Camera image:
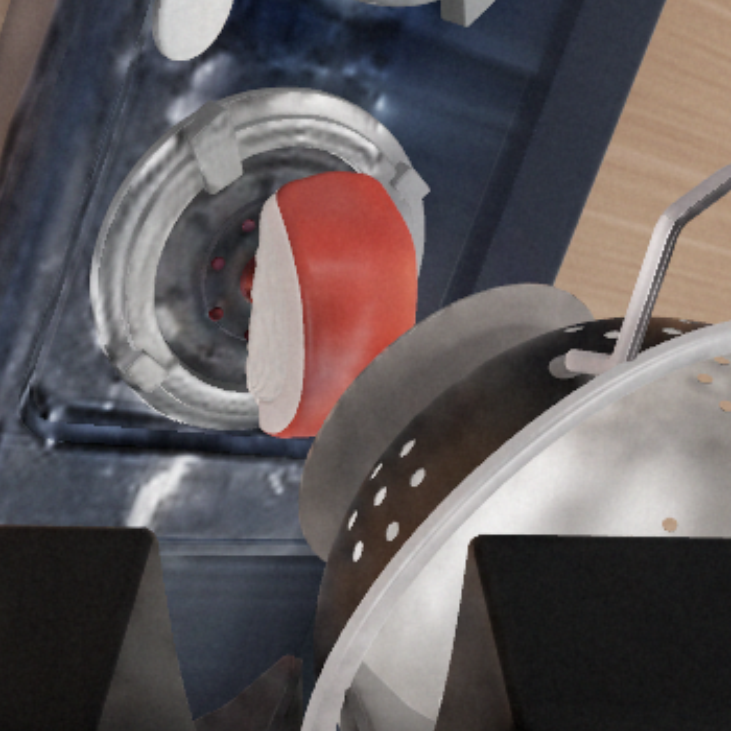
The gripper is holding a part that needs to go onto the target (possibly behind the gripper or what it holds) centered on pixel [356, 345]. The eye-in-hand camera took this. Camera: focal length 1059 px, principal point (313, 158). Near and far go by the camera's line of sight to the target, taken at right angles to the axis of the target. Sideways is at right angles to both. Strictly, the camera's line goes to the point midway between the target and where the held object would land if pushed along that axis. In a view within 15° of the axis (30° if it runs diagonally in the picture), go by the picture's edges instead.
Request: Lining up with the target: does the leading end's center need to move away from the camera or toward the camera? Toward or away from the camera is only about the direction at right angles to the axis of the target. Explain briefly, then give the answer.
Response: Leading end at (456, 433), target at (356, 345)
Gap along the axis ≈ 40.2 mm
Pushed straight on, it lands at (339, 331)
Its miss has a component of 21.6 px toward the camera
Scale that way ≈ 3.86 px/mm
Offset = 21.6 / 3.86 = 5.6 mm
So: Away
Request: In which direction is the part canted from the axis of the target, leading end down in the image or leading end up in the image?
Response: Up
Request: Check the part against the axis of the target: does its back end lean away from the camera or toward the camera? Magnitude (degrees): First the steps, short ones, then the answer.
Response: If it were straight, the part would be seen about 48° from end-on
It's seen about 57° from end-on
Its back end leans 57 - 48 = 9° away from the camera, so its leading end points toward the camera
So: Away, 9°
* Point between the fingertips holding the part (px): (319, 682)
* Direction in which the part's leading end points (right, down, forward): [-0.47, -0.47, 0.75]
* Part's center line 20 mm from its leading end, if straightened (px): (533, 499)
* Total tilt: 12°
